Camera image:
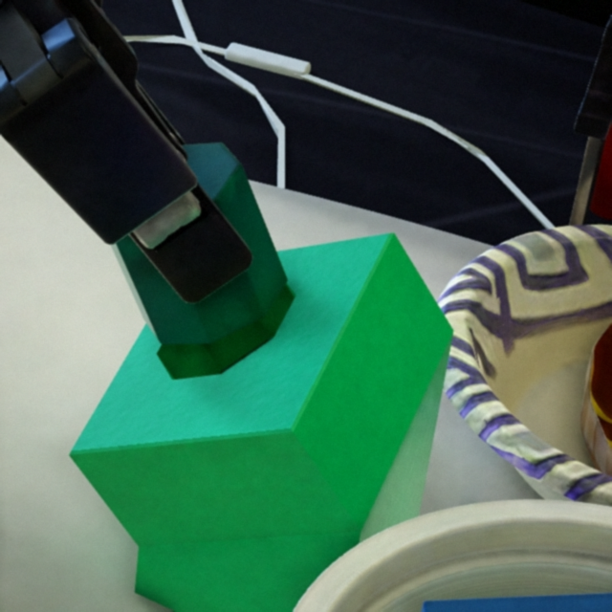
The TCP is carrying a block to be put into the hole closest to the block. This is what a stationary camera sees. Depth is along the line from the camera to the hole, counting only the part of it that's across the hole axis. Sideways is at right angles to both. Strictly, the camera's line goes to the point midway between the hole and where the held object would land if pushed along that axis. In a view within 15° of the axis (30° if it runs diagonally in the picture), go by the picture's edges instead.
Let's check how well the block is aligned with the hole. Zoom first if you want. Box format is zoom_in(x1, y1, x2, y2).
zoom_in(70, 230, 330, 490)
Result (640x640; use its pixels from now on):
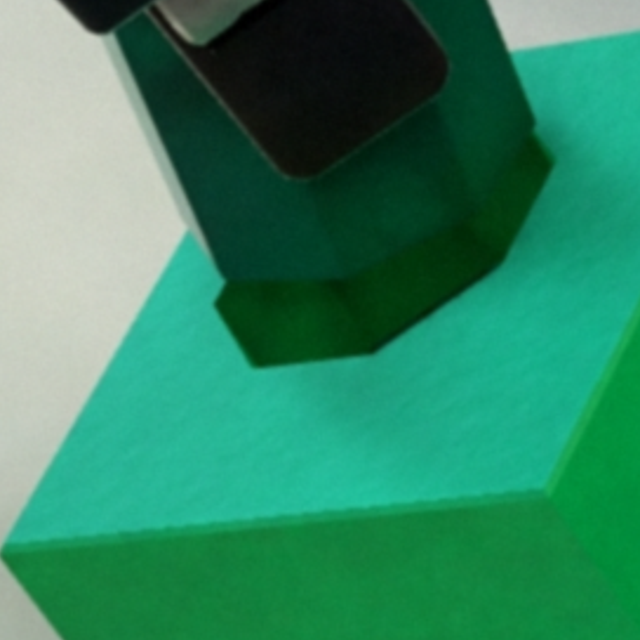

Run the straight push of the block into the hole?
Not yet. Tilt the block's back end 10° to the left, pivoting on its leading end. Move the block 2 mm to the left and 3 mm toward the viewer. Then guide it straight in.

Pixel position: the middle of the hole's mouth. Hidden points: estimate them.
(383, 233)

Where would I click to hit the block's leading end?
(359, 173)

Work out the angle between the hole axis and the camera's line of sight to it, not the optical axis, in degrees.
60°

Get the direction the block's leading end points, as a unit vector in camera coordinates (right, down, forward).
[0.31, 0.79, 0.52]

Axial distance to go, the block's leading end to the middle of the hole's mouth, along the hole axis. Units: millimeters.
6 mm

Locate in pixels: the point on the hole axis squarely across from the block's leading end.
(356, 193)

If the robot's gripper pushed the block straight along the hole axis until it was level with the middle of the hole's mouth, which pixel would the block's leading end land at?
(385, 212)
